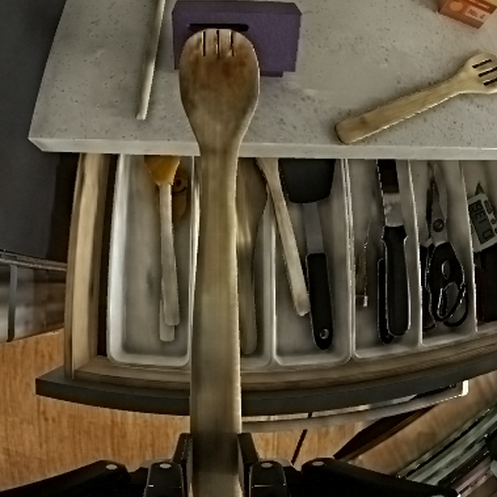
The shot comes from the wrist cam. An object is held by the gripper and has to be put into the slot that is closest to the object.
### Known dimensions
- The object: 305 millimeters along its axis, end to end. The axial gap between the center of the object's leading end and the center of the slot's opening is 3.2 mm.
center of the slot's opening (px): (217, 28)
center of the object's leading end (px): (217, 29)
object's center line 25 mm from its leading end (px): (217, 52)
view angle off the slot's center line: 19°
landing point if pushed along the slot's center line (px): (217, 28)
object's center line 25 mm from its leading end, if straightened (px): (217, 41)

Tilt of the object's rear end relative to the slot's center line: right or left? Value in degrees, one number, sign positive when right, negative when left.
+1

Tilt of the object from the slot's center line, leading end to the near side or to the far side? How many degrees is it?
22° to the near side

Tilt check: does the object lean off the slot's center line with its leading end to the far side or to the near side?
near side
